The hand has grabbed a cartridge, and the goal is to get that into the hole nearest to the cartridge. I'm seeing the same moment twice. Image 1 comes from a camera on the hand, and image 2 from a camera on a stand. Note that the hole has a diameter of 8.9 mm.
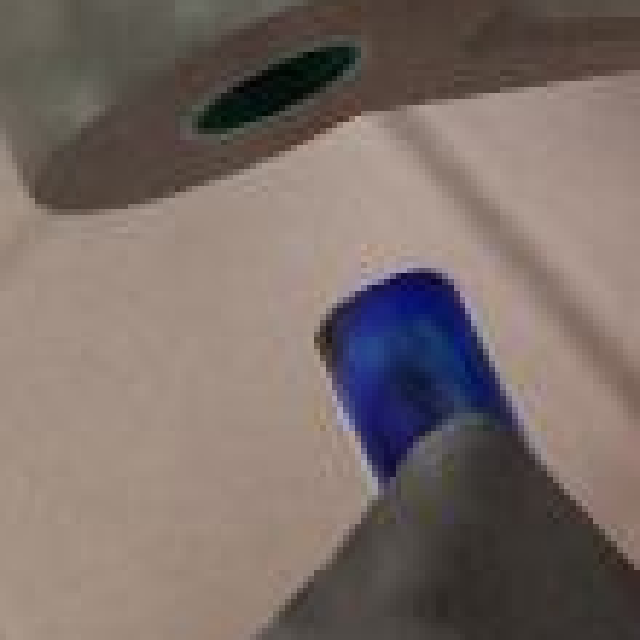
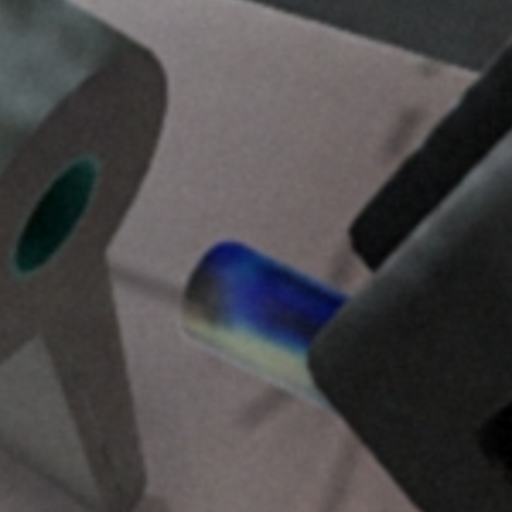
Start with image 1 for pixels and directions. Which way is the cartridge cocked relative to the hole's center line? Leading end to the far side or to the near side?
Far side
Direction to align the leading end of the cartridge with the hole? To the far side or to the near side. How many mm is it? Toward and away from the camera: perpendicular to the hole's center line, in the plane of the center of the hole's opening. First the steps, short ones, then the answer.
Image 1: leading end at (377, 303), hole at (277, 89)
Image 2: leading end at (203, 286), hole at (55, 216)
Let g be the gap along the axis, d the offset away from image 1's camera, and s the offset to the right in image 1
s ≈ -0.1 mm
In image 1 it looks 11.2 mm out along the axis: 0.97 g + 0.24 d = 11.2
In image 2 it looks -1.5 mm across the axis (down is positive): 0.78 d - 0.63 s = -1.5
Solving: g = 12.0 mm, d = -2.0 mm
Final answer: 2.0 mm to the far side
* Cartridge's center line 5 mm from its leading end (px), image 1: (420, 395)
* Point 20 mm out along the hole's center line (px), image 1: (453, 457)
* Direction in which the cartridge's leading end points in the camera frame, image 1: [-0.40, -0.82, 0.41]
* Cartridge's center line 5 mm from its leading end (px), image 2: (266, 317)
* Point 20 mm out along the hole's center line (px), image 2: (292, 370)
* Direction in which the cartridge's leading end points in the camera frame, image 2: [-0.81, -0.38, 0.44]
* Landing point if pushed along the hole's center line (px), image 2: (61, 195)
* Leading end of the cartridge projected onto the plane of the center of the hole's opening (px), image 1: (271, 81)
